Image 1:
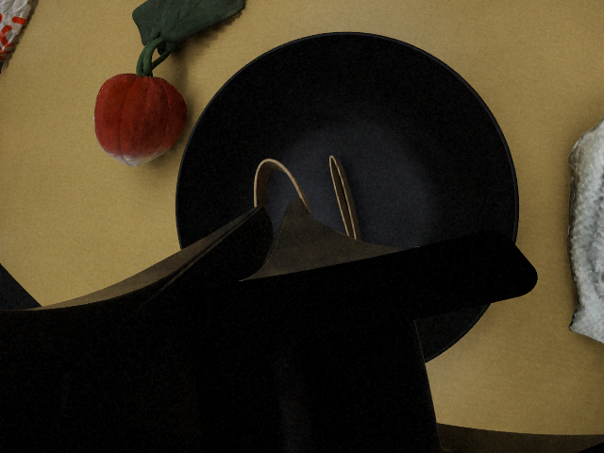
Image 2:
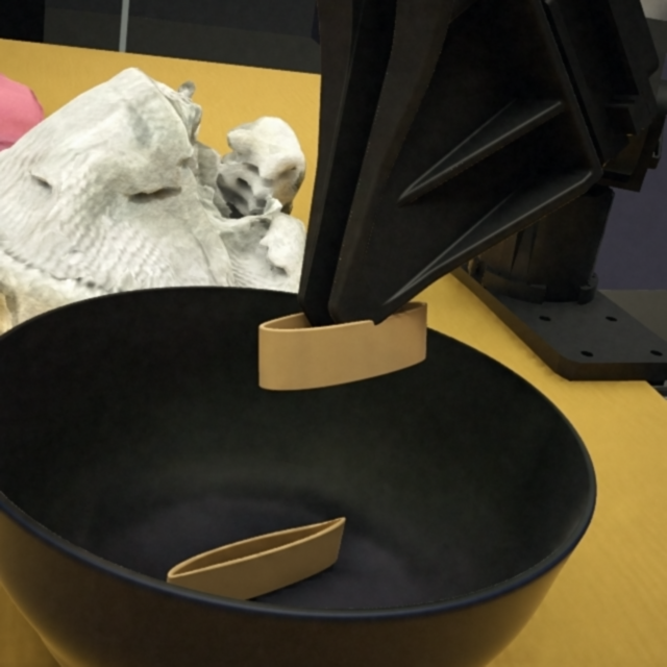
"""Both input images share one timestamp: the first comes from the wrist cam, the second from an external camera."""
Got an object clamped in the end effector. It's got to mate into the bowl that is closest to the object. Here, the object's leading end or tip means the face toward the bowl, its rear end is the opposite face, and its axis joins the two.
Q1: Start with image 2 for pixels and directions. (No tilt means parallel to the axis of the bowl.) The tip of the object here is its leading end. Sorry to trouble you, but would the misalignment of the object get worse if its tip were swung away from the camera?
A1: No
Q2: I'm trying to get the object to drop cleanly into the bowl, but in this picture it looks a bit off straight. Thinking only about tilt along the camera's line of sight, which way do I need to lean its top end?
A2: Toward the camera
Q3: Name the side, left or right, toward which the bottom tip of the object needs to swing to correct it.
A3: left
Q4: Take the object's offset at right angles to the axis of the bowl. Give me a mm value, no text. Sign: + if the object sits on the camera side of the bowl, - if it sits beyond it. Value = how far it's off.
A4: 3
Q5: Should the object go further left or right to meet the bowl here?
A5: left
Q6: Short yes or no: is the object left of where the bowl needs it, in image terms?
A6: No
